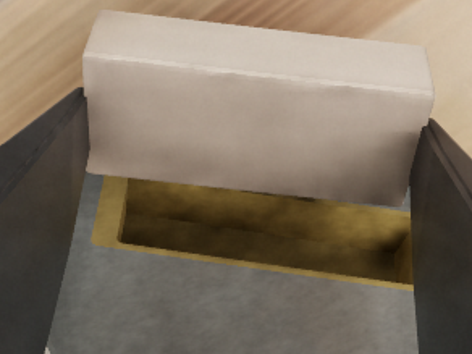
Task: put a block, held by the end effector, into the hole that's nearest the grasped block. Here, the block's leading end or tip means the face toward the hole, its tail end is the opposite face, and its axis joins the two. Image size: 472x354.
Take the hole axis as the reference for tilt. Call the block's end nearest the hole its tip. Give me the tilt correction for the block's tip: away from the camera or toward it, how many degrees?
Away from the camera, 13°

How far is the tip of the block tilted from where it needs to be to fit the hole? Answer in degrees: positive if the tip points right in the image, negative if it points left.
+7°

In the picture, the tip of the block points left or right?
right

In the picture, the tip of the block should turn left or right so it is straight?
left

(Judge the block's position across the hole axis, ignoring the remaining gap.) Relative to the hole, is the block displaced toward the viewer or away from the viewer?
Away from the viewer

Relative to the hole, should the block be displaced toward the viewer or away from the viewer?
Toward the viewer

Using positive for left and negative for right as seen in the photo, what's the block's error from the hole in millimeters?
+9 mm

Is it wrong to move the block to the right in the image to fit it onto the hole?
No

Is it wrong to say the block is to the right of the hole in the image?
Yes
